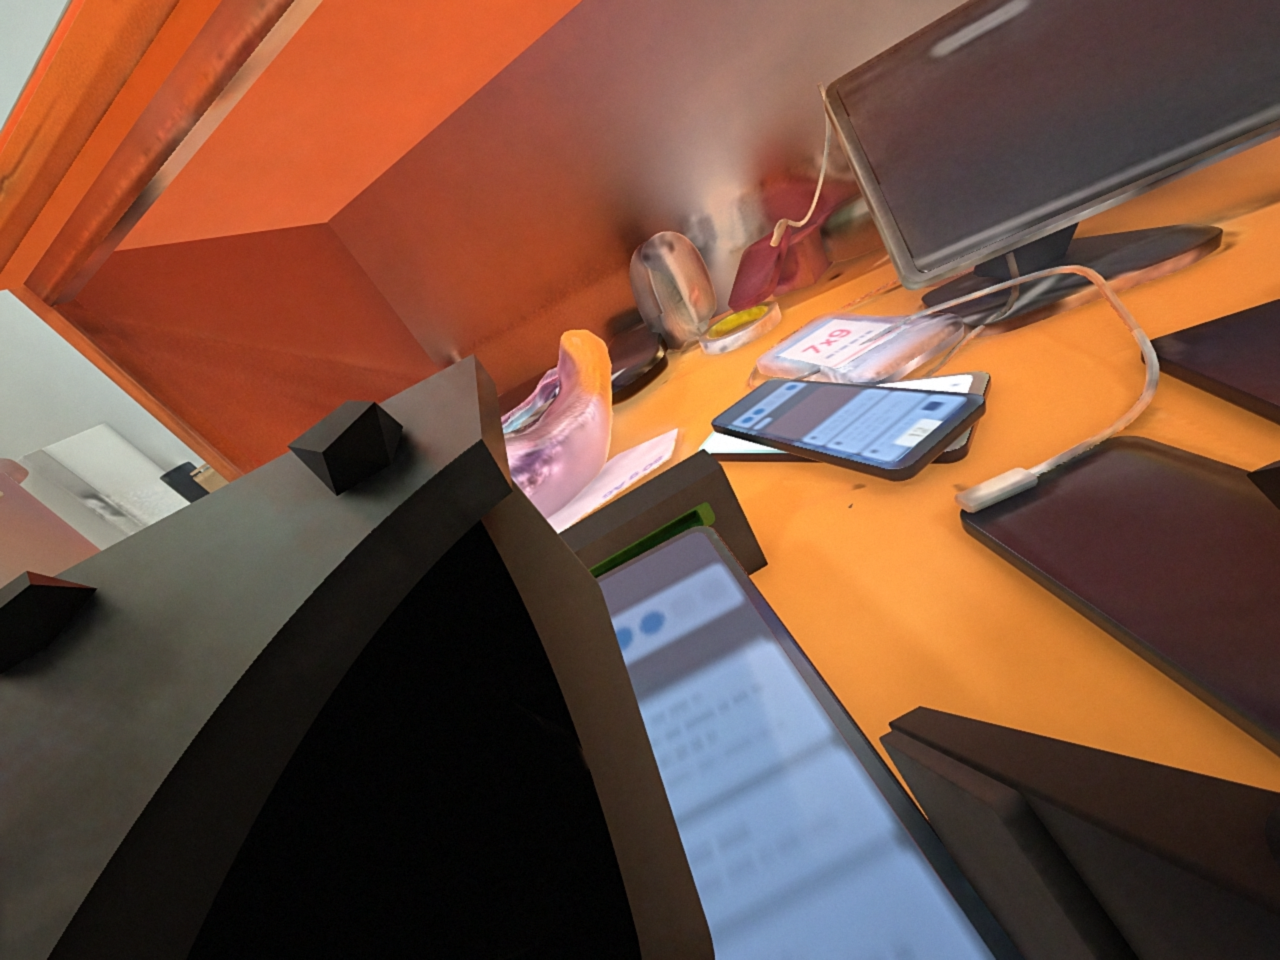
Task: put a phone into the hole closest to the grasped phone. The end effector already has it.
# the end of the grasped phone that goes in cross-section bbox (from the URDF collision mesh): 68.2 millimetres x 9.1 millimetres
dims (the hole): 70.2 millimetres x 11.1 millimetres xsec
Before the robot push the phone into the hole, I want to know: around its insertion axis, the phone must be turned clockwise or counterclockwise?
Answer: Counterclockwise

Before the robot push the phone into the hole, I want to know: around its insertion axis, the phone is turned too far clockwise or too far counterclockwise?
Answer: Too far clockwise

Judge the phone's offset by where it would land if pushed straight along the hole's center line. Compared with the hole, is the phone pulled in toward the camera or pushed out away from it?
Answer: Pulled in

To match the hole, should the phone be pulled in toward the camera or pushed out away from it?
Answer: Pushed out

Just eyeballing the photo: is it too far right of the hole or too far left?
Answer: It's too far left.

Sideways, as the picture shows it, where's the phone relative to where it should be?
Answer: Too far left
